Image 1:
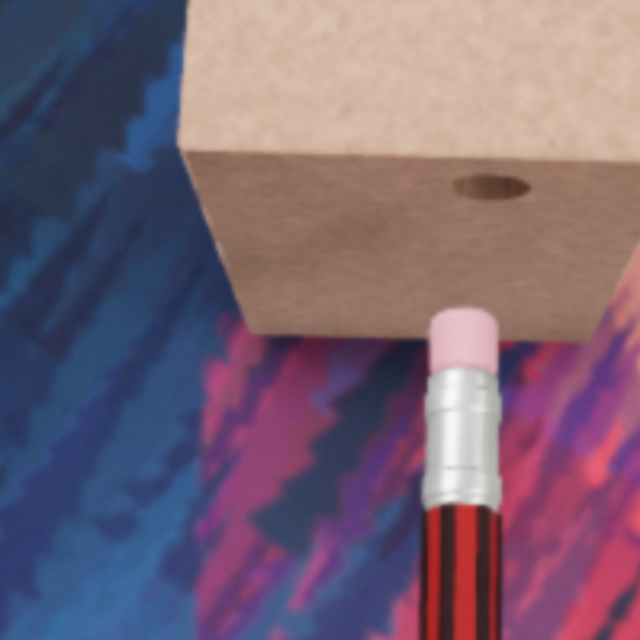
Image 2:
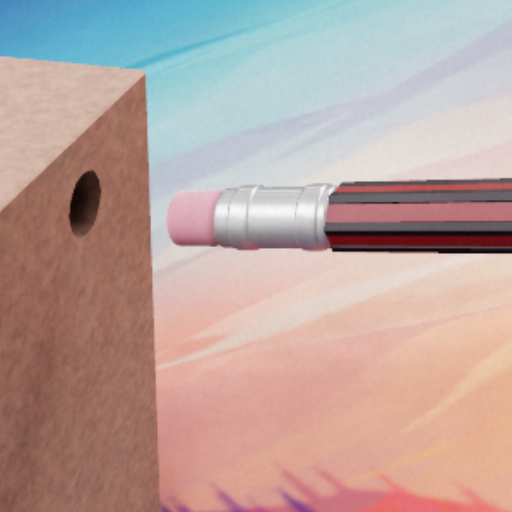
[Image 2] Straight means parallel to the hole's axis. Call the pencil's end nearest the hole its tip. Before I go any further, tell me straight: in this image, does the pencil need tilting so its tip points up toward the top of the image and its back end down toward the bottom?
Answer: Yes

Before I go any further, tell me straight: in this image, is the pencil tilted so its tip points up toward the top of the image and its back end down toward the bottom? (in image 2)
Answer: No

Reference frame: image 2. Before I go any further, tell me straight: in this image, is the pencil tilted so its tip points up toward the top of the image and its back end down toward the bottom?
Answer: No

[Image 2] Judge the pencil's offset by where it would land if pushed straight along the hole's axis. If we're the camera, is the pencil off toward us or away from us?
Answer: toward us

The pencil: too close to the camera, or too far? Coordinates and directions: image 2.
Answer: Too close

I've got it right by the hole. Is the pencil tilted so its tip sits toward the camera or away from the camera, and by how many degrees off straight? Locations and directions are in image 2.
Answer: Tip away from the camera, 5°

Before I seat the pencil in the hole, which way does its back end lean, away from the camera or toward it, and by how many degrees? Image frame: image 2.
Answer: Toward the camera, by 5 degrees.

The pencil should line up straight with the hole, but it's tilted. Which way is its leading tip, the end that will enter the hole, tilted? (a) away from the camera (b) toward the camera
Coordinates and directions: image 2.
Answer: a
